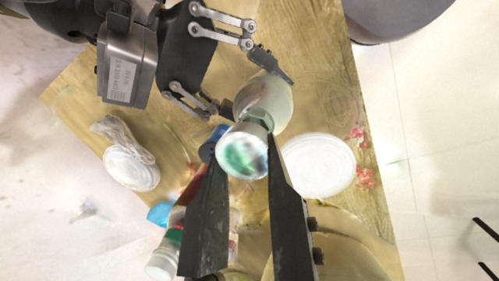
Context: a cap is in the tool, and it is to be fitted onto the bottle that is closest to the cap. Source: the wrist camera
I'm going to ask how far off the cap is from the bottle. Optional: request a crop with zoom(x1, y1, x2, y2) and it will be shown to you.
zoom(220, 90, 320, 190)
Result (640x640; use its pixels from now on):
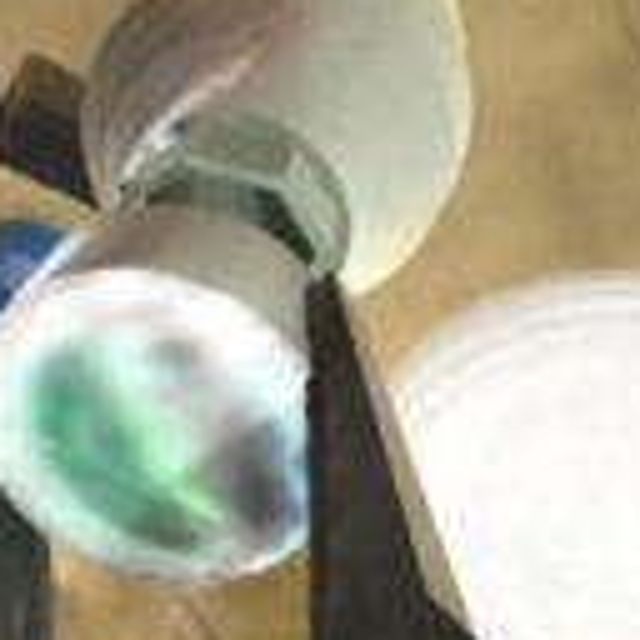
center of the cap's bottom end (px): (184, 356)
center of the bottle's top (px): (214, 268)
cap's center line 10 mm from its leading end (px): (158, 417)
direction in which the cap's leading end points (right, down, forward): [0.21, -0.48, 0.85]
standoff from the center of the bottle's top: 19.4 mm
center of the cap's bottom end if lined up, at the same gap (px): (182, 358)
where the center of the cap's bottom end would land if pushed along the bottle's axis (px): (216, 265)
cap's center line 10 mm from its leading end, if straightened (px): (163, 416)
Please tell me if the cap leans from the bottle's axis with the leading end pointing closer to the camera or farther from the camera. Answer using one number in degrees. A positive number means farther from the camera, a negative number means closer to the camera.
-1.3
